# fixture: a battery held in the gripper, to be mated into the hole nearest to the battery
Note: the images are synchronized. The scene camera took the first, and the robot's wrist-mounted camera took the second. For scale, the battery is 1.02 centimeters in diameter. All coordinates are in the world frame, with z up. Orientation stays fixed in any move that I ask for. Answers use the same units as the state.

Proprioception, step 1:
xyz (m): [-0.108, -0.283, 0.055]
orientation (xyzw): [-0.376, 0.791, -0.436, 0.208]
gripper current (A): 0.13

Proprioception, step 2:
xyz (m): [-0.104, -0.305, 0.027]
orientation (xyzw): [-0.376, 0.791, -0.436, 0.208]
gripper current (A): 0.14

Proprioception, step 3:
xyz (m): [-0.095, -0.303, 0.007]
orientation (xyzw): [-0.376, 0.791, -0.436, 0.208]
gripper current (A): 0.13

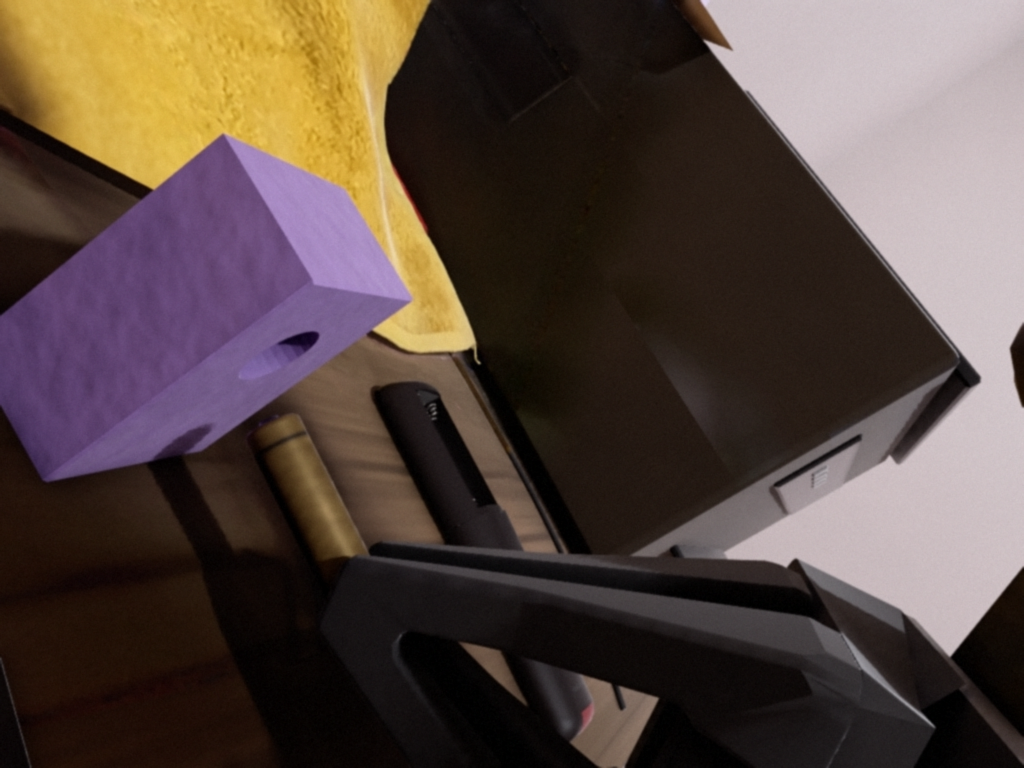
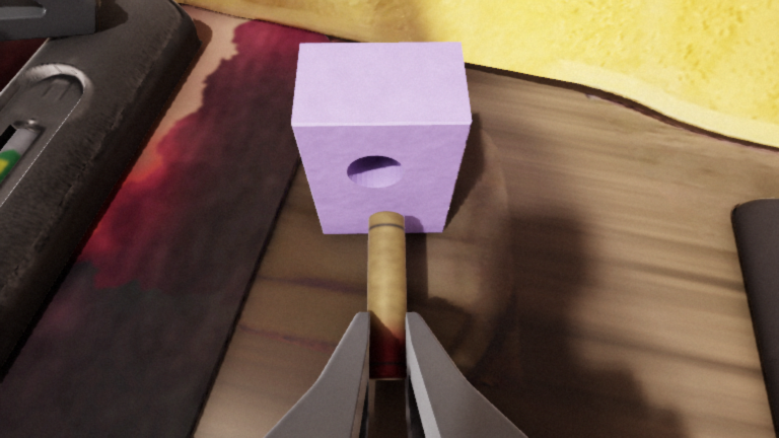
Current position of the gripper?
[-0.095, -0.303, 0.007]

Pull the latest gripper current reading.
0.13 A

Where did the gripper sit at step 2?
[-0.104, -0.305, 0.027]

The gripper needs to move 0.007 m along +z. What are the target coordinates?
[-0.095, -0.303, 0.014]
